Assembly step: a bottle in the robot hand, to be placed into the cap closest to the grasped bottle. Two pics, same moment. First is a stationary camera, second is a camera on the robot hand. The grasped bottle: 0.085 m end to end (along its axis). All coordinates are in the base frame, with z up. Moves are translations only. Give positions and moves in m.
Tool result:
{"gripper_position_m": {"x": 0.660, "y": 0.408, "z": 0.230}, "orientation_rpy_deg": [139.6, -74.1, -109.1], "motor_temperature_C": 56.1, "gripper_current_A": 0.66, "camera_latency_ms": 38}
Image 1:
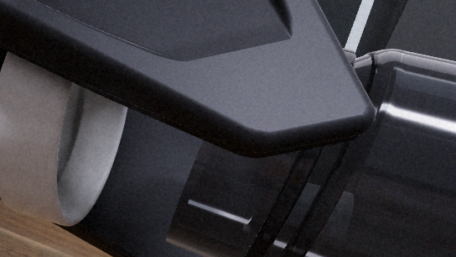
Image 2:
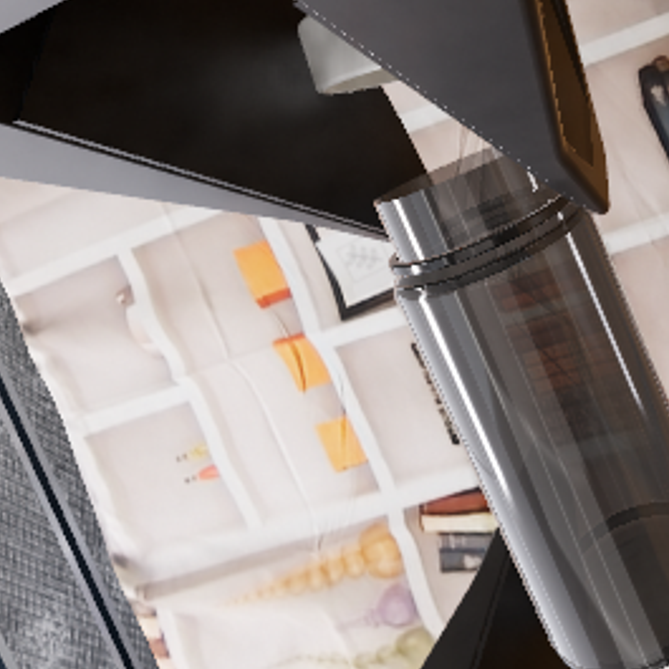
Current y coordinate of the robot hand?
0.408 m
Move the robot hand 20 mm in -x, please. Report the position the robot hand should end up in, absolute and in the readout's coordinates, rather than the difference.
{"x": 0.640, "y": 0.408, "z": 0.230}
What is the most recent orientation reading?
[139.6, -74.1, -109.1]
